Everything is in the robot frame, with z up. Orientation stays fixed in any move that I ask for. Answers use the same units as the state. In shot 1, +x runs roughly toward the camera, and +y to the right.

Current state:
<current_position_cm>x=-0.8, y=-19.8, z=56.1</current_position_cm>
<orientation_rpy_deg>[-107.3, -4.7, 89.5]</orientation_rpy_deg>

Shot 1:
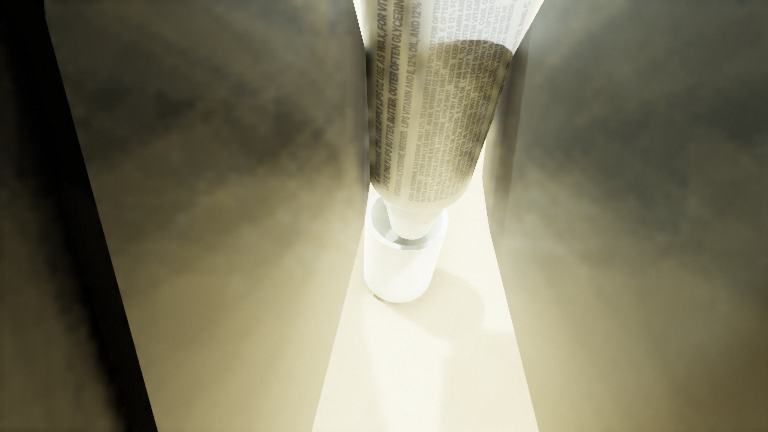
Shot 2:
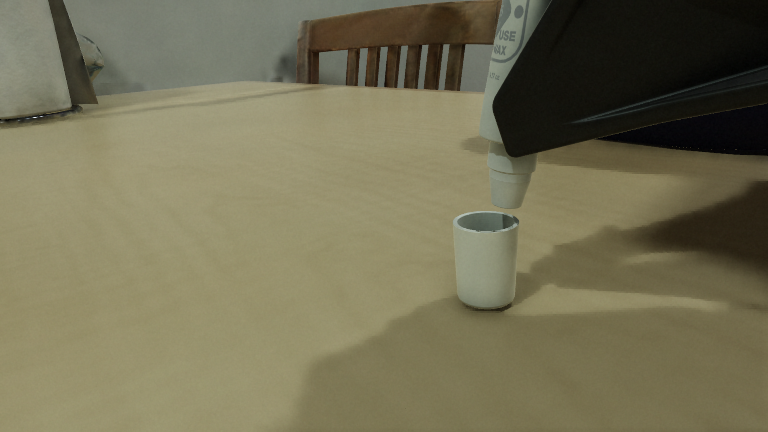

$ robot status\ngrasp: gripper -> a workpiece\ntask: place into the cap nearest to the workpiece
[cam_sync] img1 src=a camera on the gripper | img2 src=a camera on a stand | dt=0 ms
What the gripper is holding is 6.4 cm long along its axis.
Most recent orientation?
[-107.3, -4.7, 89.5]
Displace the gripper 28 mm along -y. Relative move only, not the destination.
x=0.0, y=-2.8, z=0.0
